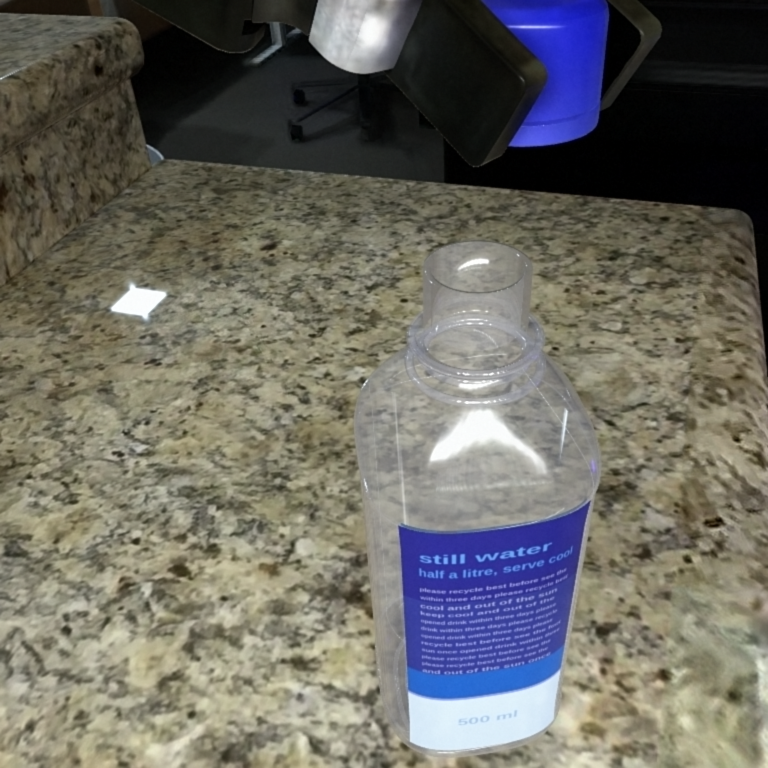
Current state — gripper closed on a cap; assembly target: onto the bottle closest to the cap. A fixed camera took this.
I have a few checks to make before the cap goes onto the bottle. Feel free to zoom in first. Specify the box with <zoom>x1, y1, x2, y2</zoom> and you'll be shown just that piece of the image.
<zoom>310, 0, 740, 430</zoom>
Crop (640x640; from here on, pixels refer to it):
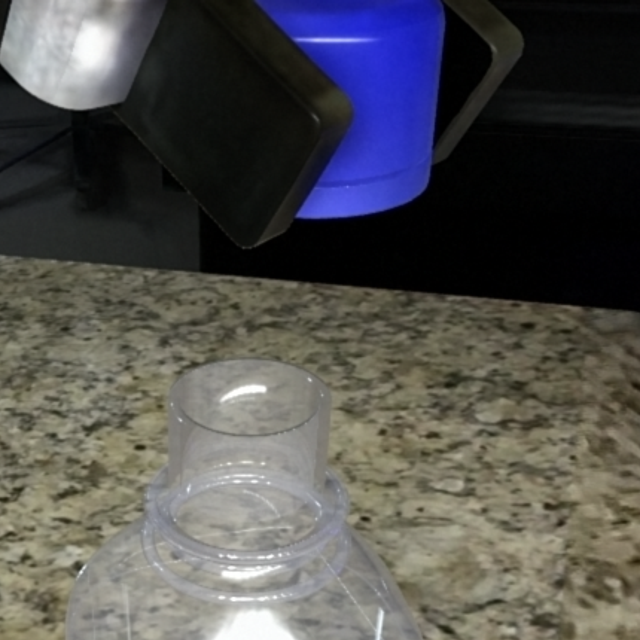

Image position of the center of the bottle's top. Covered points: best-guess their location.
[249, 397]

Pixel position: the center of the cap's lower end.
[312, 178]

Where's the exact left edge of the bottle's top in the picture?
[167, 394]

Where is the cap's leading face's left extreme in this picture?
[200, 178]

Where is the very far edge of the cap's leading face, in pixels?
[312, 142]

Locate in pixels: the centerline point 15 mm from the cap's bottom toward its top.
[320, 62]

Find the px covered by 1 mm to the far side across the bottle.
3.3

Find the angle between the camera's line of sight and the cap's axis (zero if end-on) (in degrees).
71

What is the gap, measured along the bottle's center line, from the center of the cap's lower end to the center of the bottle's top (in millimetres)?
34

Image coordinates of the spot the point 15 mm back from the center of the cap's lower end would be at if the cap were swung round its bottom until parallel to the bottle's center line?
[320, 63]

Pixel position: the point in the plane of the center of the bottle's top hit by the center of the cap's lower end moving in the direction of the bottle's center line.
[299, 392]

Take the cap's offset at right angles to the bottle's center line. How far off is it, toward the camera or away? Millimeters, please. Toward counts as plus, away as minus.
-2 mm

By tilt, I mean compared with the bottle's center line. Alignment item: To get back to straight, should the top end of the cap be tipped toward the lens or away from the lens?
The top end should be tipped 2° toward the lens.

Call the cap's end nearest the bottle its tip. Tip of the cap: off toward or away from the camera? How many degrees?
Toward, 2°
